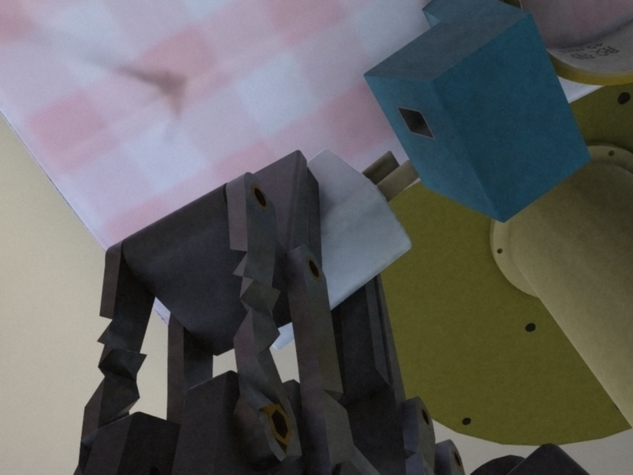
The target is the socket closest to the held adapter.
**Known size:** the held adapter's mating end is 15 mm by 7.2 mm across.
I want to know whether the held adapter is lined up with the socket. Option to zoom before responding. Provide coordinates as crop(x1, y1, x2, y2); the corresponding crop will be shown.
crop(290, 20, 540, 270)
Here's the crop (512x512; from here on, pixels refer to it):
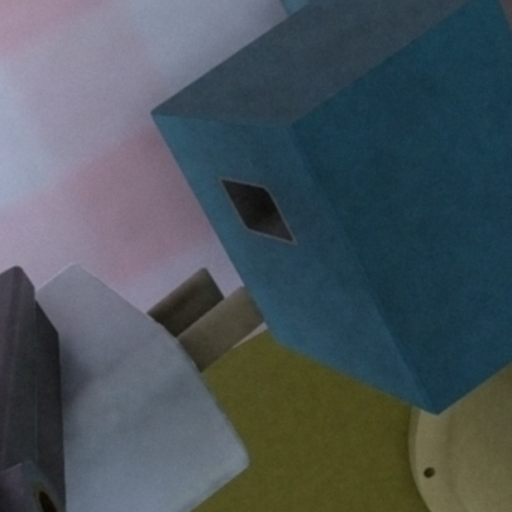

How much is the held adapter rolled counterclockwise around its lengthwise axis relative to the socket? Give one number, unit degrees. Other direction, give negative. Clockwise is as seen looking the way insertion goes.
-5

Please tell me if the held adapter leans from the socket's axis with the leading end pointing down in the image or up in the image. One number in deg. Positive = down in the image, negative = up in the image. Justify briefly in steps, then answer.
Leading end at (235, 291)
30 mm back along its center line: (77, 411)
If it were straight, that would be at (73, 405)
The difference has a component of 7.0 px down in the image
At about 6.7 px/mm, that's 7.0 / 6.7 = 1.0 mm
Its tail end leans asin(1.0 / 30) = 2° that way, so its leading end points up in the image
Answer: -2

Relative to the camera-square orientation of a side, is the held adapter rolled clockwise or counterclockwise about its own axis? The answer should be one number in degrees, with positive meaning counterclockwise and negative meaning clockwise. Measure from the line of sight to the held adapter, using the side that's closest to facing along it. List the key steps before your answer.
Across its leading end, its midline runs from (225, 273) to (246, 309)
Square to the camera, that would run from (222, 273) to (249, 310)
So it's rolled about 27° clockwise
Answer: -27

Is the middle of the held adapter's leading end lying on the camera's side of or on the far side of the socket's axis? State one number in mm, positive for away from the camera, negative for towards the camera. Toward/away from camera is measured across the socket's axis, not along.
-0.3

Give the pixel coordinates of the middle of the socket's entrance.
(256, 209)

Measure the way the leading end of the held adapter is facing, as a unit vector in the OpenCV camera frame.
[0.80, -0.60, 0.04]

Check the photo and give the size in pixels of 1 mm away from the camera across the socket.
2.0

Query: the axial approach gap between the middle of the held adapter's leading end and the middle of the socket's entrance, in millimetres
9.8 mm

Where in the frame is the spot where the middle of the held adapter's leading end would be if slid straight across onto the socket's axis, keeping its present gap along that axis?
(203, 245)

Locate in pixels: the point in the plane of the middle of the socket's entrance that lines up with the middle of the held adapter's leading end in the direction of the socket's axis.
(288, 255)
